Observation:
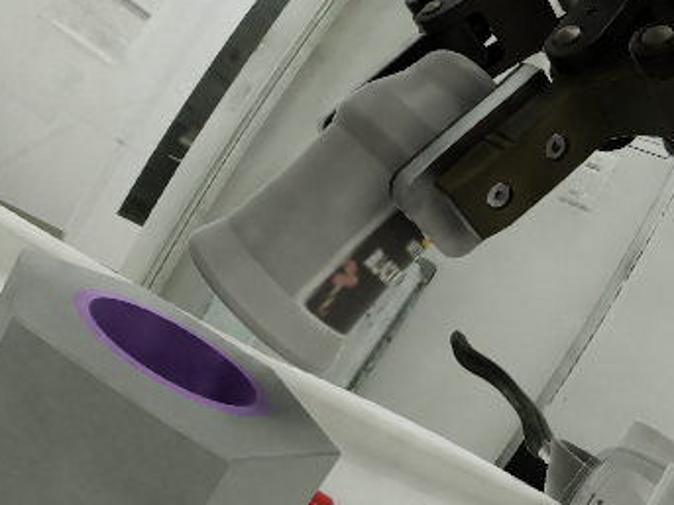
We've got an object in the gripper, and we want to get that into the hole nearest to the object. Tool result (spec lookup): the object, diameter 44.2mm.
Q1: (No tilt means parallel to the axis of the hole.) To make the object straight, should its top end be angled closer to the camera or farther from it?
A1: It should be angled farther from the camera.

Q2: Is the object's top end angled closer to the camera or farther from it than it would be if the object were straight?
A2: It's angled closer to the camera.

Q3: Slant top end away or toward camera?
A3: away

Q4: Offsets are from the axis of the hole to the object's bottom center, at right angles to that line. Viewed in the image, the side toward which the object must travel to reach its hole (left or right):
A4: Left

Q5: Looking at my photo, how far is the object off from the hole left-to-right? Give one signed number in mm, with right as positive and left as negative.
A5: +11 mm

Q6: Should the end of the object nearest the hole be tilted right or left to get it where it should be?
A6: right

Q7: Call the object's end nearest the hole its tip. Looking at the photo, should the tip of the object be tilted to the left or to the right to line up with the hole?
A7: To the right.

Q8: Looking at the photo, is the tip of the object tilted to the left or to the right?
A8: To the left.

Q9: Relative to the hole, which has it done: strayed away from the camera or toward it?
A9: toward
